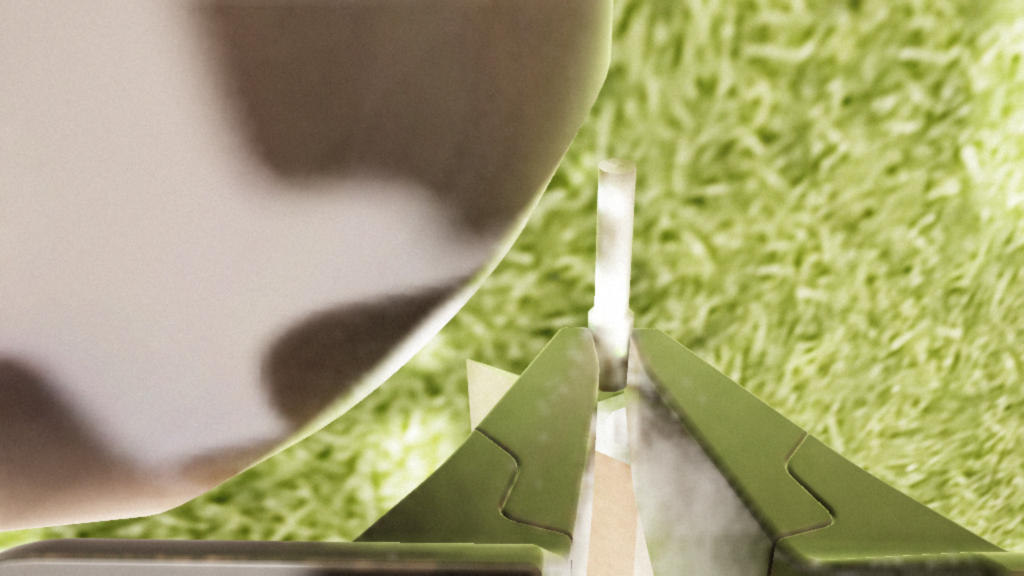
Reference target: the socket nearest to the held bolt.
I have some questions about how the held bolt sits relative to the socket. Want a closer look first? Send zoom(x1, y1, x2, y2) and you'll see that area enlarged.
zoom(430, 120, 800, 490)
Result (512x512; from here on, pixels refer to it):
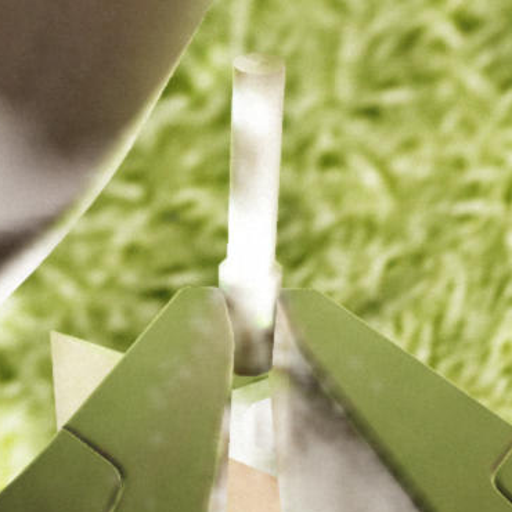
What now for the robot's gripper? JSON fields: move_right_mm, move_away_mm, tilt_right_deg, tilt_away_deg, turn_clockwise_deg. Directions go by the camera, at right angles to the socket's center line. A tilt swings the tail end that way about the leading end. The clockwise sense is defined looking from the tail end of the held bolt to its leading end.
{"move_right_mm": 4.2, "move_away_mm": -3.4, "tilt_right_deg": 0, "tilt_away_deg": 0, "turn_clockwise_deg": 0}
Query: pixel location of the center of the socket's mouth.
(287, 424)
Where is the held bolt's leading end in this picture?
(246, 357)
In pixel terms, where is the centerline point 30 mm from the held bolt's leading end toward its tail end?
(258, 74)
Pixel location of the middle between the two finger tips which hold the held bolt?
(237, 339)
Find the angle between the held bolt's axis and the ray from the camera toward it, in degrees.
51°
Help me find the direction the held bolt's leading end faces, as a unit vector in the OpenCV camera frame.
[0.03, 0.84, 0.54]
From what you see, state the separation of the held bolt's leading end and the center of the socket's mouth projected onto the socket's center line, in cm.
0.5 cm
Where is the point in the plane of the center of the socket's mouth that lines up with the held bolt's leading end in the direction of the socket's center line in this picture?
(245, 399)
